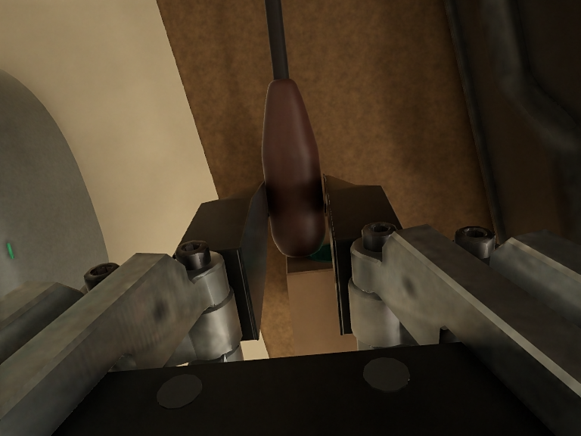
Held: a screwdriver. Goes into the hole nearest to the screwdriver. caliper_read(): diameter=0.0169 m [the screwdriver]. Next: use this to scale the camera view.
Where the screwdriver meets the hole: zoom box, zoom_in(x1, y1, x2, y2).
zoom_in(160, 90, 420, 350)
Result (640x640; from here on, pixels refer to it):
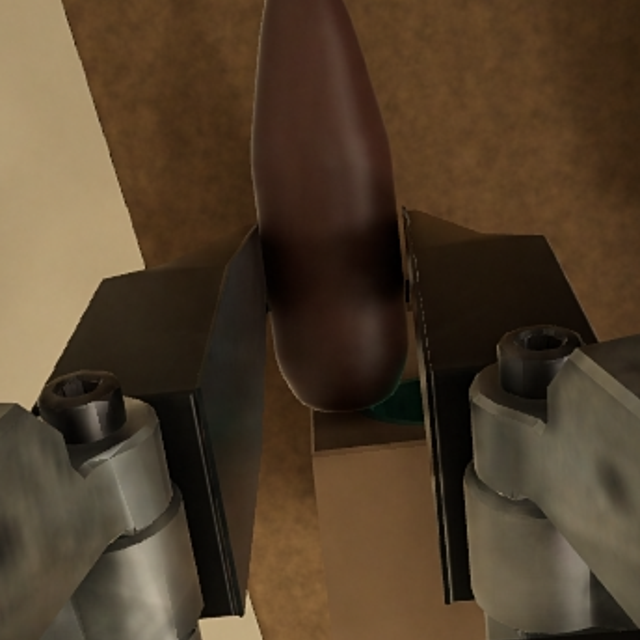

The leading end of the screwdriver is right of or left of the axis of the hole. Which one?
Left

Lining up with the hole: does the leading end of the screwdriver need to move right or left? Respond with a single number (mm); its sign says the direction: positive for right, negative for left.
+13

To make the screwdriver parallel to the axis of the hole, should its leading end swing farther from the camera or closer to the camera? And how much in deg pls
4 degrees closer

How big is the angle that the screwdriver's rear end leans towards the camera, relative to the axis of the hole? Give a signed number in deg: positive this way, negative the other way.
+4
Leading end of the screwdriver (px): [348, 400]
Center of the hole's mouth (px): [455, 396]
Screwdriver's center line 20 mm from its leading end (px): [330, 245]
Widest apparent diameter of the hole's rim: 176 px
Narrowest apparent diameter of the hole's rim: 46 px
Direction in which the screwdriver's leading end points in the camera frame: [0.11, 0.97, 0.24]

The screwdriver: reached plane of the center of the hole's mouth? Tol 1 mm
Yes
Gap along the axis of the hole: 0 mm
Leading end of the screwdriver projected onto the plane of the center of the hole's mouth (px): [348, 403]
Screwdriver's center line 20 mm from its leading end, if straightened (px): [331, 244]
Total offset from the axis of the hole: 14 mm
